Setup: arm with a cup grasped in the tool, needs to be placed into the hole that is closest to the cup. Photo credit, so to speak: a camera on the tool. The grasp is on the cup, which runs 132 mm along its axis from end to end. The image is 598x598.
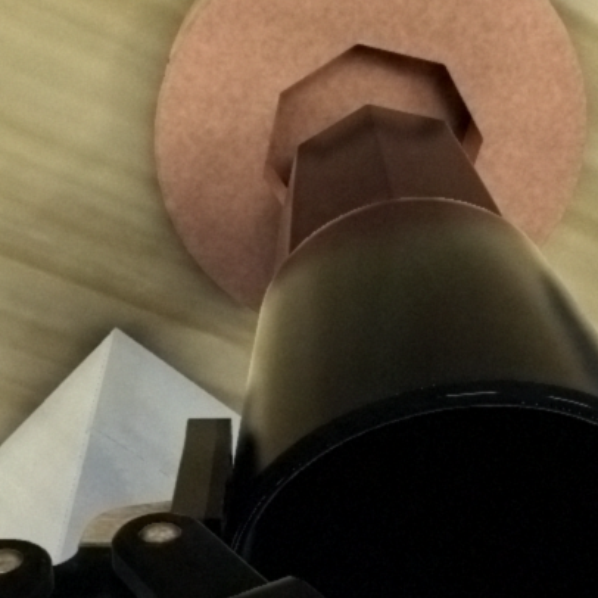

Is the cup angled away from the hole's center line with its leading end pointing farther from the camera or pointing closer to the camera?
closer
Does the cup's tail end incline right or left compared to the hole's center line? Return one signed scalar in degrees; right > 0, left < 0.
-1
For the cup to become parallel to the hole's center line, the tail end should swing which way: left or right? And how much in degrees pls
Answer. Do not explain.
right, 1 degree
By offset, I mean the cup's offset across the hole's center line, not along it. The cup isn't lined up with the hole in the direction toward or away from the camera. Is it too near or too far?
Too far
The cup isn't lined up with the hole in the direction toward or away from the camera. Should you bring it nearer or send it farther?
Nearer
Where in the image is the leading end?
(379, 199)
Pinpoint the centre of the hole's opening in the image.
(372, 157)
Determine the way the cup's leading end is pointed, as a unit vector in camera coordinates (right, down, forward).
[-0.06, -0.63, 0.78]
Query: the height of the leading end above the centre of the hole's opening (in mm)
10 mm
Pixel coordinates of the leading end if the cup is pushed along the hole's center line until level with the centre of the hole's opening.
(375, 184)
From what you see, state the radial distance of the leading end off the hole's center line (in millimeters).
8 mm
